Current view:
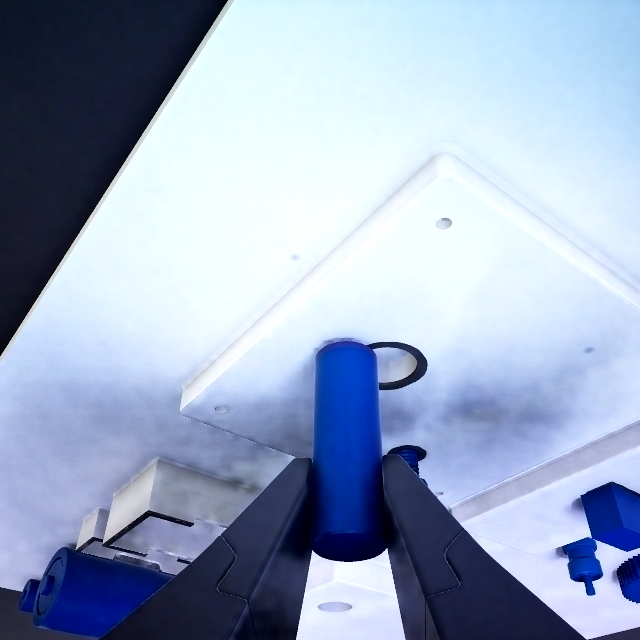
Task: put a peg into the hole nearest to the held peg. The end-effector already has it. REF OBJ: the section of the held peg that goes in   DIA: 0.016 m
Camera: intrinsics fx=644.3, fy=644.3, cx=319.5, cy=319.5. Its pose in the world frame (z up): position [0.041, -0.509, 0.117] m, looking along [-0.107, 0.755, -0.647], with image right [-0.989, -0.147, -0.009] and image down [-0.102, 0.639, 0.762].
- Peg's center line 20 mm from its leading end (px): (347, 426)
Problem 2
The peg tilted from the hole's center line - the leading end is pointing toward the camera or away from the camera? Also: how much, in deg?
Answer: Away, 1°
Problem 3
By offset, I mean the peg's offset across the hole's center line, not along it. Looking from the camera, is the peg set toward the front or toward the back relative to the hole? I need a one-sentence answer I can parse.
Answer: It is set toward the front.
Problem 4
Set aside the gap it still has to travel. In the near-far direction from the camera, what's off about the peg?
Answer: It's too near the camera.
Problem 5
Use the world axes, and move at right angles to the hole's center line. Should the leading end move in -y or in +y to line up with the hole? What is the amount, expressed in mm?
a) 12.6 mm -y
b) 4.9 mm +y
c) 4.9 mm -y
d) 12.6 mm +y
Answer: b
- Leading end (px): (345, 359)
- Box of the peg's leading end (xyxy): [314, 339, 377, 377]
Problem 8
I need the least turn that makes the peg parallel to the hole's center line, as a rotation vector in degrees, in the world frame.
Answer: [-1, 0, 0]
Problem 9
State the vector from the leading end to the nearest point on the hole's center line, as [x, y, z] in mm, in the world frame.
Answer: [-11.6, 4.9, 0.0]
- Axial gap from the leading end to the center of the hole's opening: 2.5 mm
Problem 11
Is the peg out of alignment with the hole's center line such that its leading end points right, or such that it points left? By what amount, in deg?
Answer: 0°
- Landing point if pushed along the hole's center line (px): (345, 351)
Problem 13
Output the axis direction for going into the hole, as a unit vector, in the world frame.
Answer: [0.00, 0.00, -1.00]
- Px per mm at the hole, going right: 3.8
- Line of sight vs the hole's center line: 54°
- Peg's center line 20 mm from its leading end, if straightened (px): (347, 427)
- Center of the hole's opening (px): (385, 367)
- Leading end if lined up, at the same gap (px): (385, 374)
